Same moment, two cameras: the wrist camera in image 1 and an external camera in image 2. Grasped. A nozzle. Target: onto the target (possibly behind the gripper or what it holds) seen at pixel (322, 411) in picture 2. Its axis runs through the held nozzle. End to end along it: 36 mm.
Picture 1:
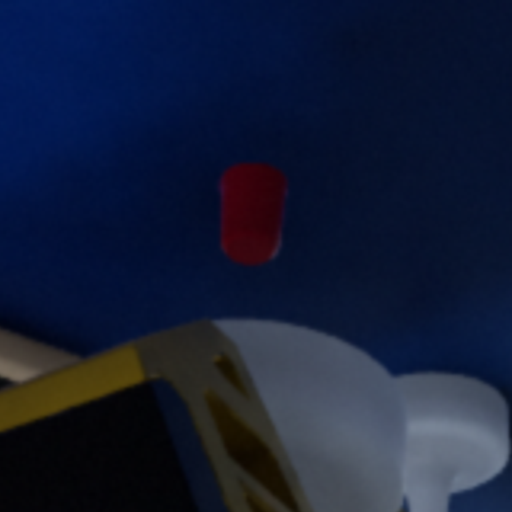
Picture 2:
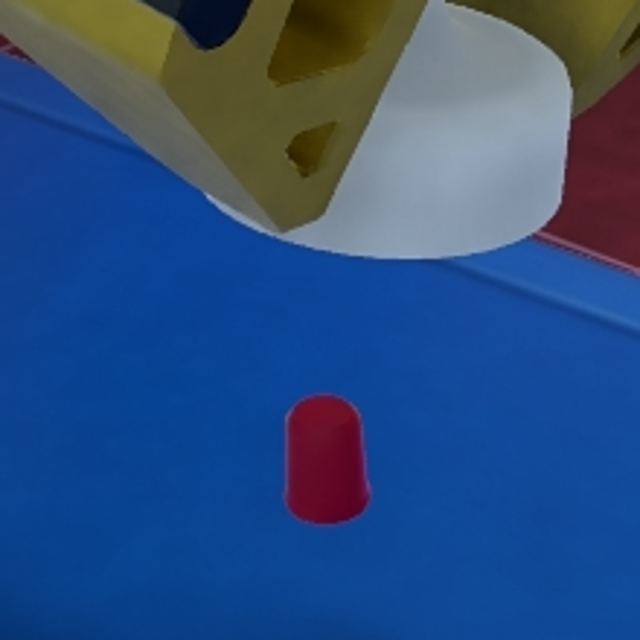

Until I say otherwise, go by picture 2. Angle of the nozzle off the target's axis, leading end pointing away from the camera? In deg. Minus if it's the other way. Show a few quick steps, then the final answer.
Leading end at x=379, y=177
10 mm back along its center line: x=385, y=67
If it were straight, that would be at x=376, y=70
The difference has a component of 3.4 px away from the camera
At about 5.12 px/mm, that's 3.4 / 5.12 = 0.7 mm
Its back end leans asin(0.7 / 10) = 4° that way, so its leading end points towards the camera
So: -4

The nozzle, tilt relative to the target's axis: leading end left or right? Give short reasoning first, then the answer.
Leading end at x=379, y=177
10 mm back along its center line: x=385, y=67
If it were straight, that would be at x=376, y=70
The difference has a component of 9.6 px right
At about 11.87 px/mm, that's 9.6 / 11.87 = 0.8 mm
Its back end leans asin(0.8 / 10) = 5° that way, so its leading end points left
So: Left

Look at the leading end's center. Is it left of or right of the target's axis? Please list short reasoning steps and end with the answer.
Leading end at x=379, y=177, target at x=322, y=411
Gap along the axis ≈ 25.1 mm
Pushed straight on, it lands at x=387, y=414
Its miss has a component of 65.0 px right
Scale that way ≈ 10.48 px/mm
Offset = 65.0 / 10.48 = 6.2 mm
So: Right
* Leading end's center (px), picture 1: x=257, y=410
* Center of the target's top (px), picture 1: x=249, y=251
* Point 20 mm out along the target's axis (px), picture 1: x=240, y=395
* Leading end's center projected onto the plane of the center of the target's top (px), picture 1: x=267, y=223

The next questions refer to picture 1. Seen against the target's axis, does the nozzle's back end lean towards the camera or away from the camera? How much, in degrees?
5° towards

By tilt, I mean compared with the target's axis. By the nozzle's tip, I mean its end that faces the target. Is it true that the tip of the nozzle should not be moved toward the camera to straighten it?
No
